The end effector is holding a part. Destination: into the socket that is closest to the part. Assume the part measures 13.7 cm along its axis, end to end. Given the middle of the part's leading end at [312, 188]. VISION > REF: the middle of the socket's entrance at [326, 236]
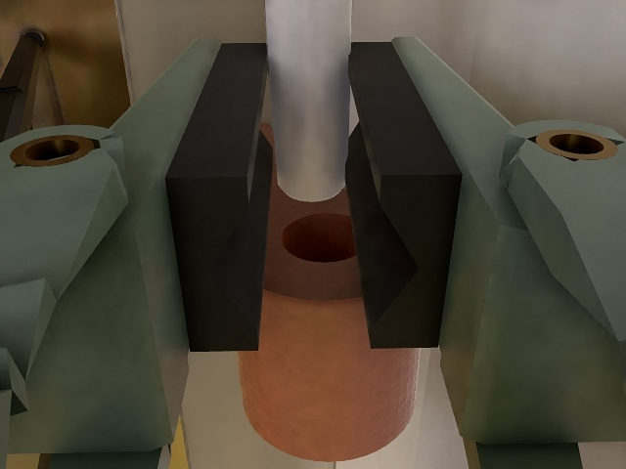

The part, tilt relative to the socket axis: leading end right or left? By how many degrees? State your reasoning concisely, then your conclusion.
Leading end at [312, 188]
20 mm back along its center line: [310, 76]
If it were straight, that would be at [309, 76]
The difference has a component of 1.0 px right
At about 6.32 px/mm, that's 1.0 / 6.32 = 0.2 mm
Its rear end leans asin(0.2 / 20) = 1° that way, so its leading end points left
So: left, 1°

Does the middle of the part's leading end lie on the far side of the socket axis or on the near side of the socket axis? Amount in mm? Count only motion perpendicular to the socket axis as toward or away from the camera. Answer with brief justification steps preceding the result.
Leading end at [312, 188], socket at [326, 236]
Gap along the axis ≈ 12.0 mm
Pushed straight in, it lands at [314, 244]
Its miss has a component of 7.9 px to the near side
Scale that way ≈ 2.91 px/mm
Offset = 7.9 / 2.91 = 2.7 mm
So: near side, 2.7 mm

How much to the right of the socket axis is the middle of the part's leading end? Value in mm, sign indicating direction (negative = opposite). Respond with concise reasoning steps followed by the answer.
Leading end at [312, 188], socket at [326, 236]
Gap along the axis ≈ 12.0 mm
Pushed straight in, it lands at [314, 244]
Its miss has a component of 12.2 px left
Scale that way ≈ 5.3 px/mm
Offset = 12.2 / 5.3 = 2.3 mm
So: -2.3
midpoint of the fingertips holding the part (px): [307, 109]
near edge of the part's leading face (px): [312, 205]
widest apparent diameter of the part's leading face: 68 px
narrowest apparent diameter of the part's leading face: 32 px
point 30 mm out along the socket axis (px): [323, 82]
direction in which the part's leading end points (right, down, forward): [0.02, 0.84, 0.54]
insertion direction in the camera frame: [0.03, 0.84, 0.54]
